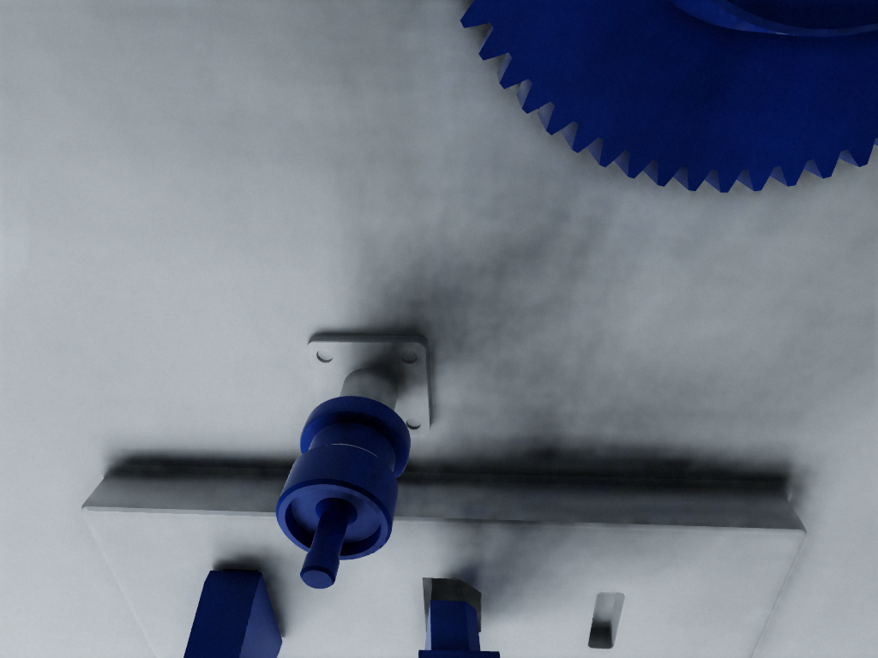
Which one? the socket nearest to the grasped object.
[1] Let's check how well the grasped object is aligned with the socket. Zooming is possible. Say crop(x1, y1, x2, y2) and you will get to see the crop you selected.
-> crop(400, 538, 520, 658)
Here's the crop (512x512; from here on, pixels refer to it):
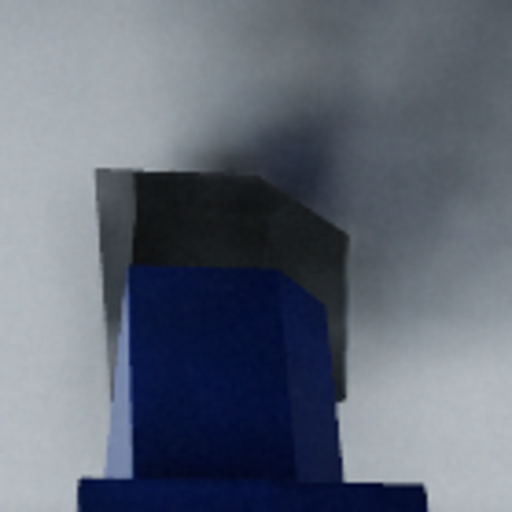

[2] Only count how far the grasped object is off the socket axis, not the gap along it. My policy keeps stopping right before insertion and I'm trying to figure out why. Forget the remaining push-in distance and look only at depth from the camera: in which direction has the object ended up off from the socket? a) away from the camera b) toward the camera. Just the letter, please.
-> a

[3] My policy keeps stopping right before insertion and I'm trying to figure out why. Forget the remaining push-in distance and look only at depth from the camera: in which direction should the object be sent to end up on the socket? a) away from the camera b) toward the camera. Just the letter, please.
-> b

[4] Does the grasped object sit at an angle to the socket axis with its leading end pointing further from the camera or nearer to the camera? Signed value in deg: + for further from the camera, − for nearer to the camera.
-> 5

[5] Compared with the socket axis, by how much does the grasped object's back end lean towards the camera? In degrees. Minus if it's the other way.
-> 5
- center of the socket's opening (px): [216, 313]
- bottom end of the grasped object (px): [210, 407]
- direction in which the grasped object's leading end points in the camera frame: [-0.03, -0.43, 0.90]
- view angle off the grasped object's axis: 55 degrees
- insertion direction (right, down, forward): [0.07, -0.50, 0.86]
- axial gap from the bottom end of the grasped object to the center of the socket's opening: 3.7 mm
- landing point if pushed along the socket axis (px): [214, 322]
